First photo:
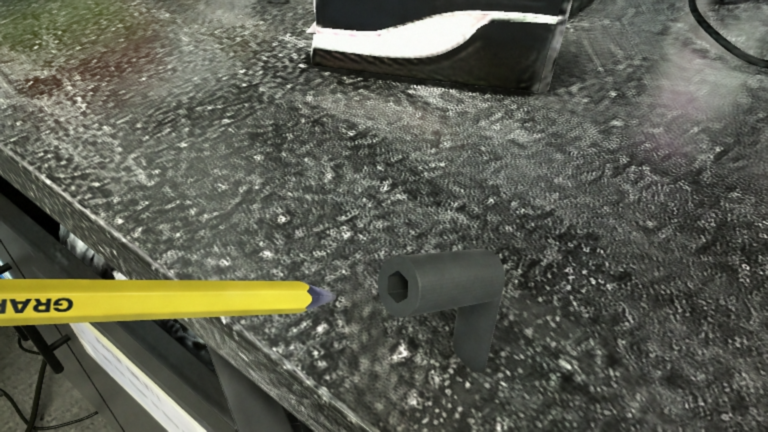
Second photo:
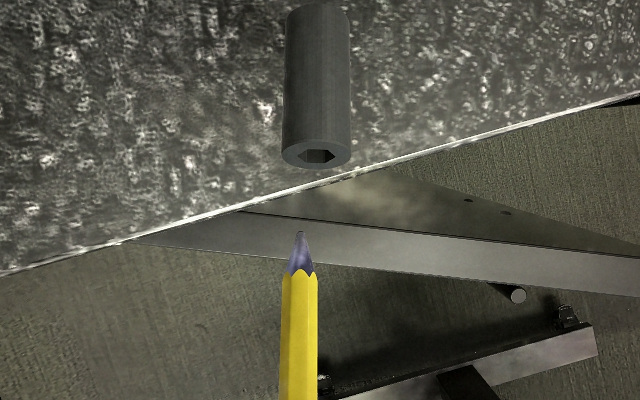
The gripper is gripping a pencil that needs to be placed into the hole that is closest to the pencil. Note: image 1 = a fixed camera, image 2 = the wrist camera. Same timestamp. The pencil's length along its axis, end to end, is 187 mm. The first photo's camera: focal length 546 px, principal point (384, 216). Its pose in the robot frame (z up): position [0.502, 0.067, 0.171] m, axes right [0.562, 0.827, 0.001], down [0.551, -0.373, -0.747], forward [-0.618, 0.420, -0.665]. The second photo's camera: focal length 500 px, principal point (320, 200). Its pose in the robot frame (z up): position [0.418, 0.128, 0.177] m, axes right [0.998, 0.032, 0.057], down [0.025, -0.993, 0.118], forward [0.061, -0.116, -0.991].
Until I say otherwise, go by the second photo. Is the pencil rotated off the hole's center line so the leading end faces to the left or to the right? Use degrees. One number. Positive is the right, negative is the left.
0
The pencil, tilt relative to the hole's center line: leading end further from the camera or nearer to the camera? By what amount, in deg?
7° further
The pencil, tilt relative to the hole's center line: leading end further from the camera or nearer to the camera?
further
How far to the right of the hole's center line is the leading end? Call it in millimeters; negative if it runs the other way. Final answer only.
-3.4
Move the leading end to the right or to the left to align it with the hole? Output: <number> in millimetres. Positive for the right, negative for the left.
3.4
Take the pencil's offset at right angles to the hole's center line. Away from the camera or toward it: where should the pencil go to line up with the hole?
Toward it
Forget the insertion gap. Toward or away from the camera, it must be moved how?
Toward the camera
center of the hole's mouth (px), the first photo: (397, 287)
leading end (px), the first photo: (334, 296)
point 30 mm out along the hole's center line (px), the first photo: (302, 300)
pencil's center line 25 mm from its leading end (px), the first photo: (248, 298)
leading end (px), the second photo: (300, 231)
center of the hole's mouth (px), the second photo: (316, 156)
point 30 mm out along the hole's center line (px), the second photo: (315, 285)
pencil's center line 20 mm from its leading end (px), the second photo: (299, 319)
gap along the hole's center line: 17.4 mm
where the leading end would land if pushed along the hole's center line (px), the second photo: (302, 161)
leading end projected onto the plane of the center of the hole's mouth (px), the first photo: (386, 289)
